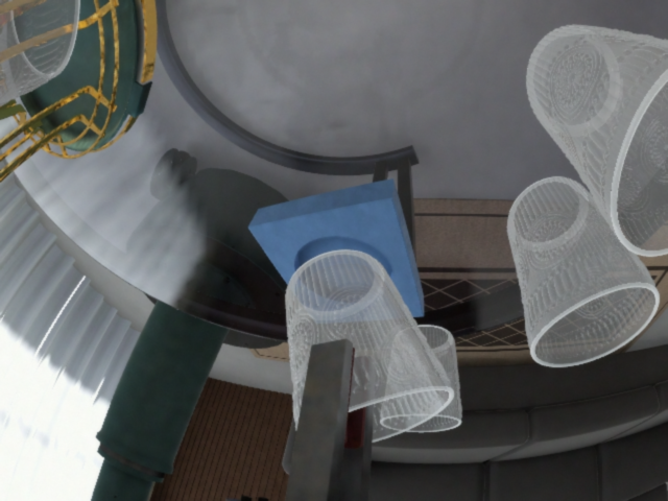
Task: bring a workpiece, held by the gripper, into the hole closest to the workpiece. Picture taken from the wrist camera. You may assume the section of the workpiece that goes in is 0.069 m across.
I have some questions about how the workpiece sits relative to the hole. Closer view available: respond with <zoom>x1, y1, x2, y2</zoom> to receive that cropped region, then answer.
<zoom>190, 130, 490, 430</zoom>
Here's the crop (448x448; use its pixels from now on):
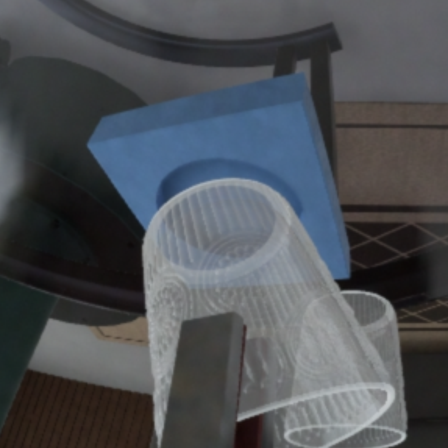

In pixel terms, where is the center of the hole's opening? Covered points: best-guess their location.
(228, 213)

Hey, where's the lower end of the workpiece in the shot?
(217, 231)

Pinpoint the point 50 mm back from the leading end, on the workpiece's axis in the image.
(247, 326)

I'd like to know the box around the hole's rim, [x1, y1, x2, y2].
[156, 158, 303, 257]

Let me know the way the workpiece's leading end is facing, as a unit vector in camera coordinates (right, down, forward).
[-0.22, -0.63, 0.74]

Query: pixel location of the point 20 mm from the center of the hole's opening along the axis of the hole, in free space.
(222, 246)

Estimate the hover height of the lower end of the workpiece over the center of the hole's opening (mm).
20.5 mm

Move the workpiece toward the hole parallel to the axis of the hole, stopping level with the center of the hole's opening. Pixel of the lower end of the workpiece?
(224, 198)

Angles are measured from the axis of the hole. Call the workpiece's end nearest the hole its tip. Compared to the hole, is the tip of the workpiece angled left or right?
Left.

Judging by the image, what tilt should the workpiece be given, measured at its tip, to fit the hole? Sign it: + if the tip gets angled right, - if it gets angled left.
22°

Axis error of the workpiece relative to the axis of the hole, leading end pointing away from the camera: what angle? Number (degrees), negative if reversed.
8

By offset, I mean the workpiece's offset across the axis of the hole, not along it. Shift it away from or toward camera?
Away

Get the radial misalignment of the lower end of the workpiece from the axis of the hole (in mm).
11.4 mm
